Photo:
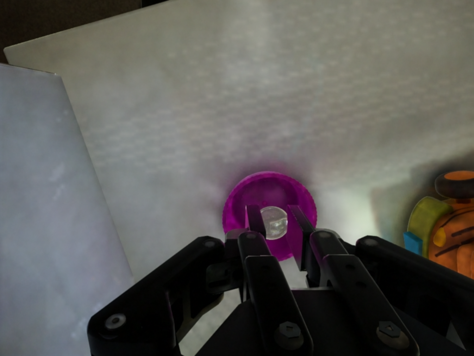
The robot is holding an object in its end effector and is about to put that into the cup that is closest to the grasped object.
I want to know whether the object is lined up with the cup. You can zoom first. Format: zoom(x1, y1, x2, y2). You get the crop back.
zoom(190, 160, 350, 320)
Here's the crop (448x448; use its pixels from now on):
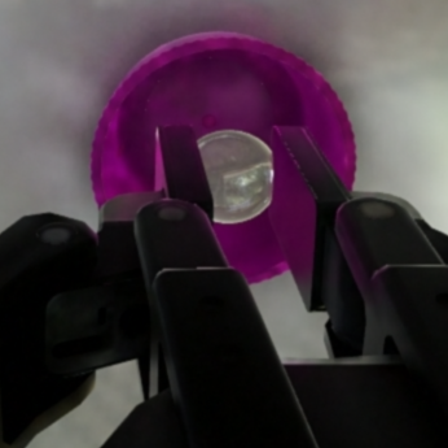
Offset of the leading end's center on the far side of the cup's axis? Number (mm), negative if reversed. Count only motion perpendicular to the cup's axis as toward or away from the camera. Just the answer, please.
-0.4
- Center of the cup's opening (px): (223, 168)
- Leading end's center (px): (227, 172)
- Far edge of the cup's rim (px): (258, 275)
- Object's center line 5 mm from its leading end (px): (230, 182)
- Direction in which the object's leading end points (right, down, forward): [-0.04, -0.28, 0.96]
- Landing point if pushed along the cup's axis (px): (225, 166)
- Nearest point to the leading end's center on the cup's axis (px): (225, 174)
